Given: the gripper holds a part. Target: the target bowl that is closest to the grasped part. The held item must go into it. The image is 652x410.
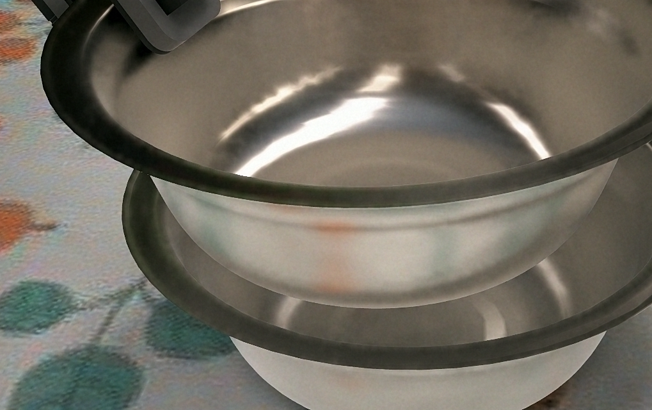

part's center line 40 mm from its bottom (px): (377, 45)
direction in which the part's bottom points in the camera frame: [0.05, 0.84, 0.55]
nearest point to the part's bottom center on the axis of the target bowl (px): (412, 169)
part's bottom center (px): (382, 210)
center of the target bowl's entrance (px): (413, 181)

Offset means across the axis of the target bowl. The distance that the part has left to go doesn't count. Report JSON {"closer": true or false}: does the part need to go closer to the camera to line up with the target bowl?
{"closer": false}

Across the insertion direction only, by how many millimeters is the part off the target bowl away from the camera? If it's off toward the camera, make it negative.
-17 mm

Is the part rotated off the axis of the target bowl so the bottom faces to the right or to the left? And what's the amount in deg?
0°
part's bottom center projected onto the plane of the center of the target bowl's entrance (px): (383, 222)
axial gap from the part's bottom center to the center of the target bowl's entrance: 3 mm
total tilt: 0°
